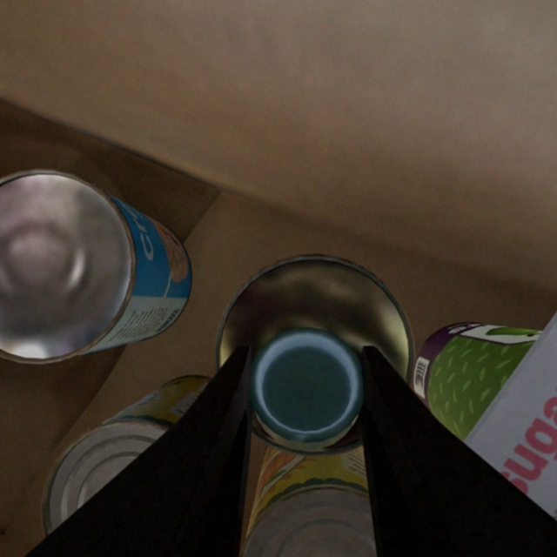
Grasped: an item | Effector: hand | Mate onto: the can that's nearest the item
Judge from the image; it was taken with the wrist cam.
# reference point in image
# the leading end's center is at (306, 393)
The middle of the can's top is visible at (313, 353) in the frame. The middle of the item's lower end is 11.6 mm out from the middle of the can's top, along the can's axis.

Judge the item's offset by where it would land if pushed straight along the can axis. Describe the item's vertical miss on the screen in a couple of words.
Too far down

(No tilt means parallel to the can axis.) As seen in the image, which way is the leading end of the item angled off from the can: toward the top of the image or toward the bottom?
bottom

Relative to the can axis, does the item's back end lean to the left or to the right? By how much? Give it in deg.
0°

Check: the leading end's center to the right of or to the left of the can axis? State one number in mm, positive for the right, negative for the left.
-2.4

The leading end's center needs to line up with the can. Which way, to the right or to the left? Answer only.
right

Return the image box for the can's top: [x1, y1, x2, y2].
[219, 259, 408, 449]

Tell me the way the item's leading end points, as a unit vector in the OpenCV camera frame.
[0.04, 0.48, 0.88]

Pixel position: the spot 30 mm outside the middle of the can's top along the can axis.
(318, 368)

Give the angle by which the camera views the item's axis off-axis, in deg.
15

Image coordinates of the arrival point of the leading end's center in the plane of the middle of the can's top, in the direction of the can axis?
(305, 385)
